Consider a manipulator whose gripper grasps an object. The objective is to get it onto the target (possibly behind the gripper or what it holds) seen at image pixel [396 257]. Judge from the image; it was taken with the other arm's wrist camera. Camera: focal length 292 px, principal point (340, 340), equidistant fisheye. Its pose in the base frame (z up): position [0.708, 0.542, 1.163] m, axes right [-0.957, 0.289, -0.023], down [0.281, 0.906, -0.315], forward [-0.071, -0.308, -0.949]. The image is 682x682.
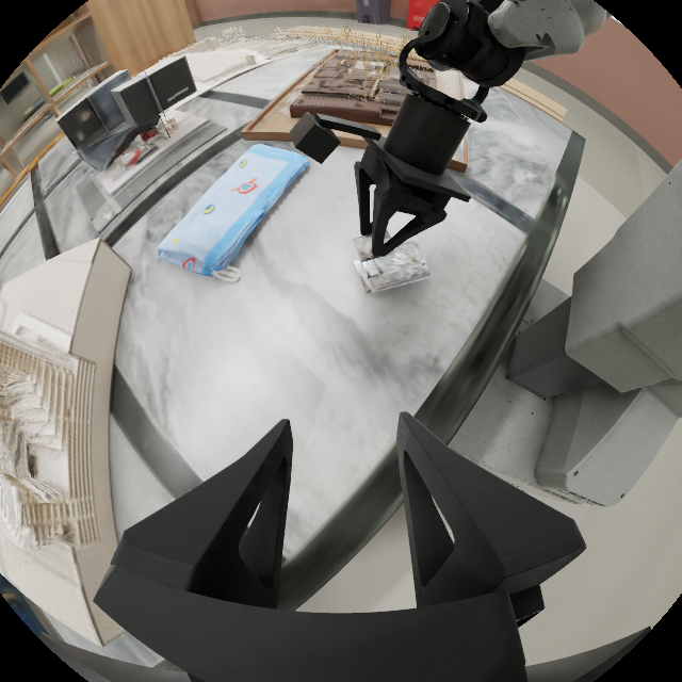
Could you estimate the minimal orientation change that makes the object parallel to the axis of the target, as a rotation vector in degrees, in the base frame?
[-13, -8, 0]
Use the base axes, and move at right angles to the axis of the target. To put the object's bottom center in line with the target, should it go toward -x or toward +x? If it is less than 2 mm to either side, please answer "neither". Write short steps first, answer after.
Move to the right ≈ 25.3 mm, along [-0.87, 0.50, 0.00]
Move away from the viewer ≈ 12.6 mm, along [-0.50, -0.87, 0.00]
x: 25.3 × -0.87 + 12.6 × -0.5 = -28.3 mm
Answer: -x
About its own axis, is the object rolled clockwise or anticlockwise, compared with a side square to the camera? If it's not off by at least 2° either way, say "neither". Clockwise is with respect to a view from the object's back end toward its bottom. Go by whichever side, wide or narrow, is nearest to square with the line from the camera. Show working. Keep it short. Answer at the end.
Across its bottom, its midline runs from (357, 253) to (391, 243)
Square to the camera, that would run from (357, 251) to (392, 245)
So it's rolled about 10° anticlockwise
Answer: Anticlockwise
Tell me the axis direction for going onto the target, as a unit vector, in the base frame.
[0.00, 0.00, -1.00]
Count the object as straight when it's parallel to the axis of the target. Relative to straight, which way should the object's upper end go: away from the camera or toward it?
Its upper end should go toward the camera.
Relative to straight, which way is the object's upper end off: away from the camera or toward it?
Its upper end is off away from the camera.
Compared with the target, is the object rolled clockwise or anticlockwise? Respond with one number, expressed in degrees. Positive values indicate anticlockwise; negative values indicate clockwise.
-3
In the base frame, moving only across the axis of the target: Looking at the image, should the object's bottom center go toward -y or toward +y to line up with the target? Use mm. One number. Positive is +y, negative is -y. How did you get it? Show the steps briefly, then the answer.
Move to the right ≈ 25.3 mm, along [-0.87, 0.50, 0.00]
Move away from the viewer ≈ 12.6 mm, along [-0.50, -0.87, 0.00]
y: 25.3 × 0.5 + 12.6 × -0.87 = 1.7 mm
Answer: 1.7
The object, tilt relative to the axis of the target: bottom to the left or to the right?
Right
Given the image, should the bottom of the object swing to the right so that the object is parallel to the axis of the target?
No
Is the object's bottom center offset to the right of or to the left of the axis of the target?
Left
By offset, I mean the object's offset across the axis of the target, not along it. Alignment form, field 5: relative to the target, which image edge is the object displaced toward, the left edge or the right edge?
Left edge
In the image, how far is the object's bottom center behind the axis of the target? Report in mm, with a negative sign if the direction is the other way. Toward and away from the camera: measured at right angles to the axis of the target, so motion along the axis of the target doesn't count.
-12.6
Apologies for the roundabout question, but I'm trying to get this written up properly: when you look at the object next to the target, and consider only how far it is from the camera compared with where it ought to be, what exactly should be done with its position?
Move it farther from the camera
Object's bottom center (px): (374, 248)
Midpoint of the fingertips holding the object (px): (372, 244)
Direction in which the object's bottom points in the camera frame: [0.22, 0.47, 0.86]
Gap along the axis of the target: 26.4 mm
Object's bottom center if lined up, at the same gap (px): (400, 243)
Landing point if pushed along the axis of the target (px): (373, 261)
